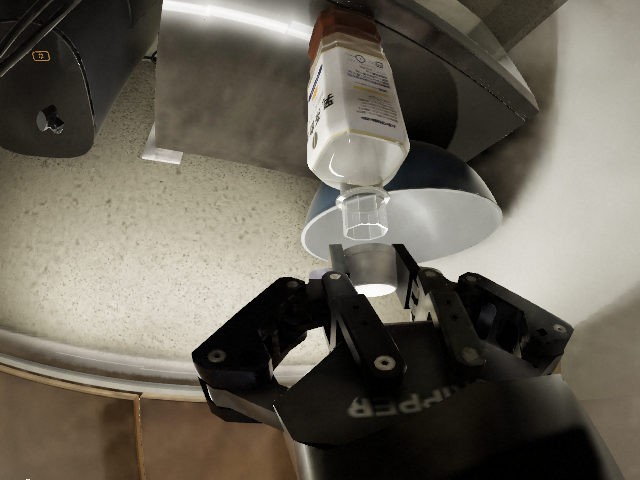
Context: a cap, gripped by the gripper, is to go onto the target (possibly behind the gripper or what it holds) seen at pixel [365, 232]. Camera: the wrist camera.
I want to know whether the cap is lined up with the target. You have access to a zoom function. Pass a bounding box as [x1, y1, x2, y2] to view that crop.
[290, 200, 420, 330]
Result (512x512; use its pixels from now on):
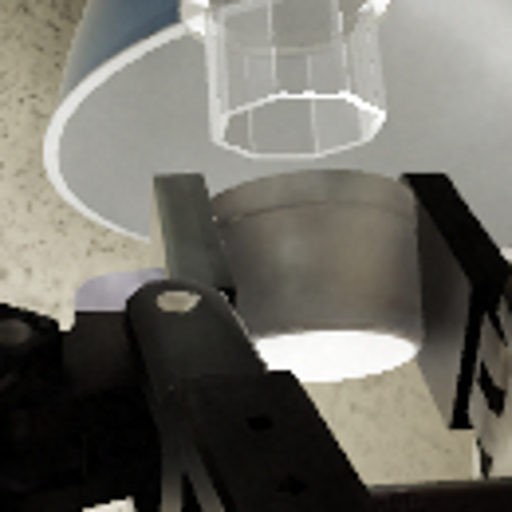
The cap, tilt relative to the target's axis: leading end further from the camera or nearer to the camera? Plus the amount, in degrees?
further, 3.8 degrees
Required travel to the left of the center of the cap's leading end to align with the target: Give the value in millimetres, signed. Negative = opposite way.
0.1
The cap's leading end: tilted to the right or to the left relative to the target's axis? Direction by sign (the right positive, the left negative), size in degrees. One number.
-0.3
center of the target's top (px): (297, 128)
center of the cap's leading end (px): (305, 212)
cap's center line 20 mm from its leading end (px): (315, 347)
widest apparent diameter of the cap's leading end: 220 px
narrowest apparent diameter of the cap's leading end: 81 px
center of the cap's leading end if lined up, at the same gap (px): (304, 212)
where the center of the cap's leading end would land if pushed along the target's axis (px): (298, 128)
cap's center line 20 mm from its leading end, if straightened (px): (314, 350)
